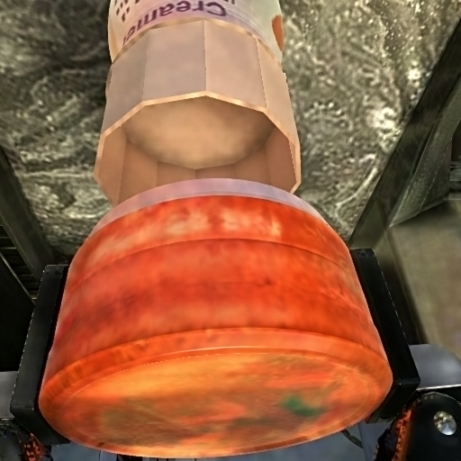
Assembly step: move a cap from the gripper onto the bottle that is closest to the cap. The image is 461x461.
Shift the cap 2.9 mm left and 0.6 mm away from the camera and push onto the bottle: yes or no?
No. Tilt the cap's back end 3.6° away from the camera, pivoting on its leading end. Then make that move, and slide it straight on.
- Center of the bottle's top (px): (199, 178)
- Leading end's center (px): (211, 268)
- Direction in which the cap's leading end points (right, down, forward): [-0.07, -0.77, 0.64]
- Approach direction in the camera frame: [-0.05, -0.81, 0.59]
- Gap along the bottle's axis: 33.2 mm
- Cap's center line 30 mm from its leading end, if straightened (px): (215, 382)
